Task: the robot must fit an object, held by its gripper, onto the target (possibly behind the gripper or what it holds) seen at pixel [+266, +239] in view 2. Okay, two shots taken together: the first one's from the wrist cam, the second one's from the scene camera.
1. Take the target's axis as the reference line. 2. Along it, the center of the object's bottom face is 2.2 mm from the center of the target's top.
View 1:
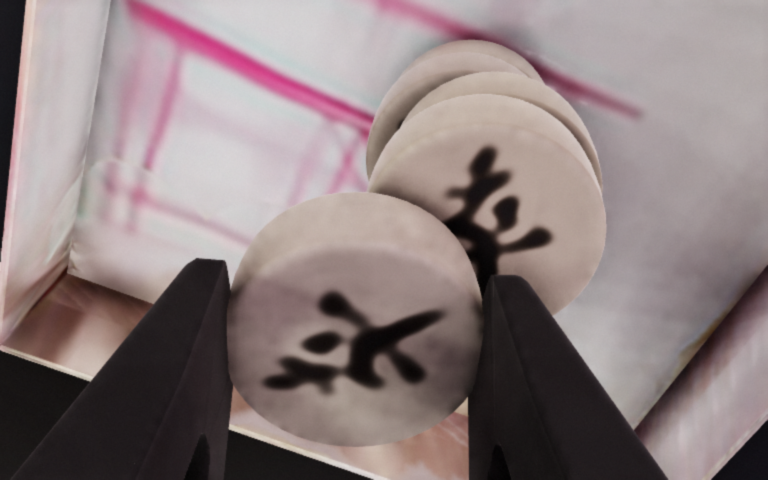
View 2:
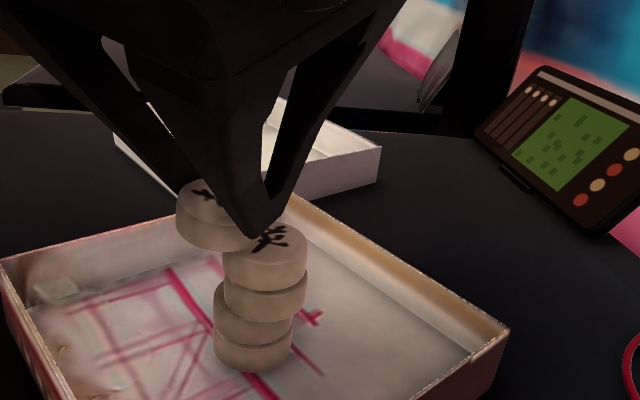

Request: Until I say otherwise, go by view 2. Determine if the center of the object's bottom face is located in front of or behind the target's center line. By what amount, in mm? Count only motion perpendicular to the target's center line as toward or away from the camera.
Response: 2.2 mm behind

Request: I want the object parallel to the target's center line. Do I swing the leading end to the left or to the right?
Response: Right

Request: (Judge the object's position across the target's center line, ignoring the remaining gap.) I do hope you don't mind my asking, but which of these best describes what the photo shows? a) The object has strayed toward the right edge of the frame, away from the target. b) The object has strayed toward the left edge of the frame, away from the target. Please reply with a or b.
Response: b

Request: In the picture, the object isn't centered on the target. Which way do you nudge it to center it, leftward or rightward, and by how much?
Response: Rightward, 14.6 mm

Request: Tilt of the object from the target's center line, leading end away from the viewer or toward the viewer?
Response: Away
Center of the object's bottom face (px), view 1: [356, 294]
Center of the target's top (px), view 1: [481, 241]
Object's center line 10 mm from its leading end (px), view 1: [354, 353]
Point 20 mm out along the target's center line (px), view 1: [485, 361]
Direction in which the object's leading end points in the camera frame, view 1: [-0.02, -0.51, 0.86]
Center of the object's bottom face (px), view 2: [219, 227]
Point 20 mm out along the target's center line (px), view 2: [271, 180]
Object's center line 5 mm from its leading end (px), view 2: [221, 213]
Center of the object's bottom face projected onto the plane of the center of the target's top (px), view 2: [219, 233]
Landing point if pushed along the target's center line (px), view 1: [359, 283]

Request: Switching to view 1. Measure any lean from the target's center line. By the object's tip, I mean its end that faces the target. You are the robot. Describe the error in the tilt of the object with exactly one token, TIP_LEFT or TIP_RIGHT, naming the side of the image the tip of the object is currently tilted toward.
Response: TIP_LEFT
